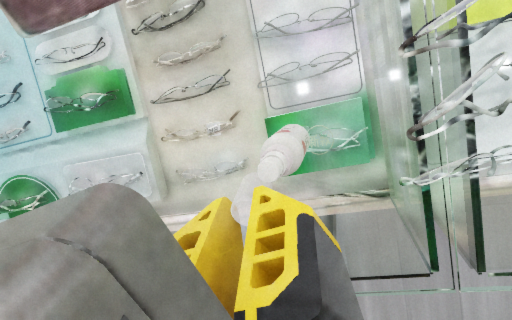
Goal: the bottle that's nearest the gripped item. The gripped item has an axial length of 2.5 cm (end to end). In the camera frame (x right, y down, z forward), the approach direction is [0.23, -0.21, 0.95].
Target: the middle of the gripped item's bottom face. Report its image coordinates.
[256, 186]
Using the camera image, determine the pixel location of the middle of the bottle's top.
[267, 172]
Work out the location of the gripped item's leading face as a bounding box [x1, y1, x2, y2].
[241, 172, 272, 199]
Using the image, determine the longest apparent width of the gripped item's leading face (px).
31
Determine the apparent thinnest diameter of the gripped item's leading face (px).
27
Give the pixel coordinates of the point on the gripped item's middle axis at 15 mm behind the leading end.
[251, 201]
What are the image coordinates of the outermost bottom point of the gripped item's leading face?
[257, 199]
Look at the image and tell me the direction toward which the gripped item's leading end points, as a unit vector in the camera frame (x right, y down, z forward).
[0.18, -0.42, 0.89]
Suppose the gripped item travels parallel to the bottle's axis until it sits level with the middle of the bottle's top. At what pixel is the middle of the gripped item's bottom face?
[260, 182]
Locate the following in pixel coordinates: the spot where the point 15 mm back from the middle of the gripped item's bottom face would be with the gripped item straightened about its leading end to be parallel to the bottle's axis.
[249, 195]
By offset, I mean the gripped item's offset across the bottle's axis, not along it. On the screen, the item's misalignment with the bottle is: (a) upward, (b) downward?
(b) downward
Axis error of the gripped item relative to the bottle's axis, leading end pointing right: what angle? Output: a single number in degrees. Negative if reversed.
-3
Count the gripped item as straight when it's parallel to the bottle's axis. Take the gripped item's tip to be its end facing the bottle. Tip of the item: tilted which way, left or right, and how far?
3° to the left
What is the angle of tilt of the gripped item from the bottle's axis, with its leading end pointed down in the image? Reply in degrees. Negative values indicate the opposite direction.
-13
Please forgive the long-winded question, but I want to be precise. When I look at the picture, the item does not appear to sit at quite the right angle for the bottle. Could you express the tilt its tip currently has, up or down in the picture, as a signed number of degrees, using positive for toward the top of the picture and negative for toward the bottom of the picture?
+13°
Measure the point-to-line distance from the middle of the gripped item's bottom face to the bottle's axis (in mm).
7.2
